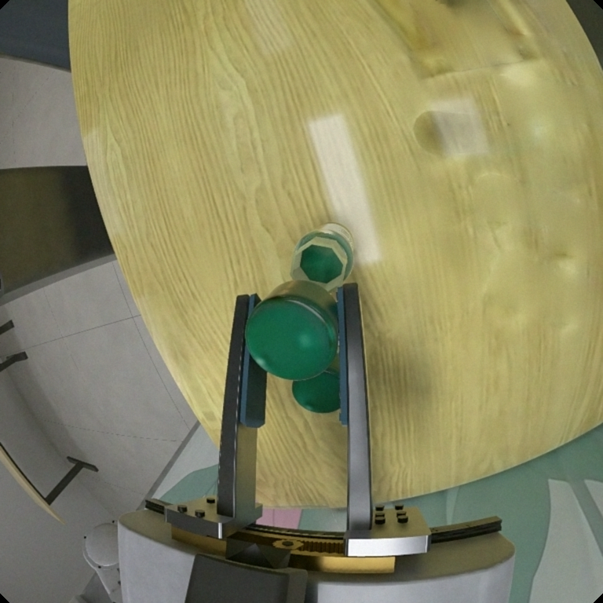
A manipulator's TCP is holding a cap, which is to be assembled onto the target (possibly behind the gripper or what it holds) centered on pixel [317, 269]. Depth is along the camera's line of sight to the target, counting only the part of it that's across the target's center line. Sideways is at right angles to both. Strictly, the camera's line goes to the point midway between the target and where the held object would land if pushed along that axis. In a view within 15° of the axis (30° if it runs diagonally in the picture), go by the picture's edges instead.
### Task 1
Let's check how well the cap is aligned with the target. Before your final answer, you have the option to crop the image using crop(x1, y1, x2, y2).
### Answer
crop(210, 190, 400, 380)
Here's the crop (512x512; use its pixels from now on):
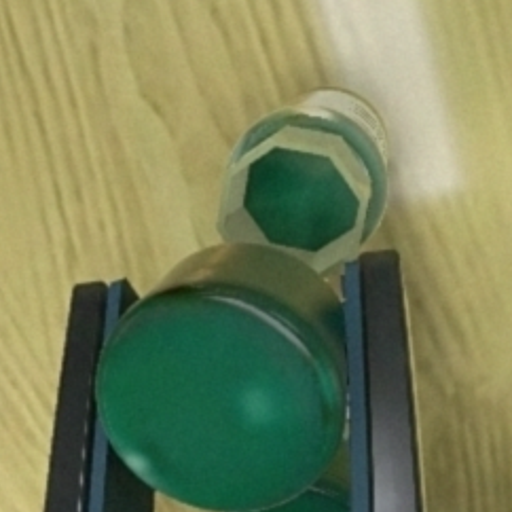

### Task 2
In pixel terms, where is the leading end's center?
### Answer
(246, 345)

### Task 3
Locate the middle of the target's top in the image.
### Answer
(291, 214)

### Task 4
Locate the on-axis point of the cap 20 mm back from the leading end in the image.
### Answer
(219, 400)

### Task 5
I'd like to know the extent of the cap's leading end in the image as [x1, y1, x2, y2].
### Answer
[143, 241, 352, 437]

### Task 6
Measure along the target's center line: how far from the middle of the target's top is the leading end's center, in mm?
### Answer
25.2 mm

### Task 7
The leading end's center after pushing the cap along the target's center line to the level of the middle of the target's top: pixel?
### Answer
(269, 294)

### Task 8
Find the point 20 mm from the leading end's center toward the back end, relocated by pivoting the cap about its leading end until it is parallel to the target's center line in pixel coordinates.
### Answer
(219, 400)

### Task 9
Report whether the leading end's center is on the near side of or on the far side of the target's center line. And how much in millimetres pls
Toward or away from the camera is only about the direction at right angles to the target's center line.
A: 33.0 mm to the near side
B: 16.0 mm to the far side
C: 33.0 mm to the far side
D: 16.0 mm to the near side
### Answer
B

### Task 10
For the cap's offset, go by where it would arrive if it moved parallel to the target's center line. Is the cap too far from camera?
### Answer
Yes
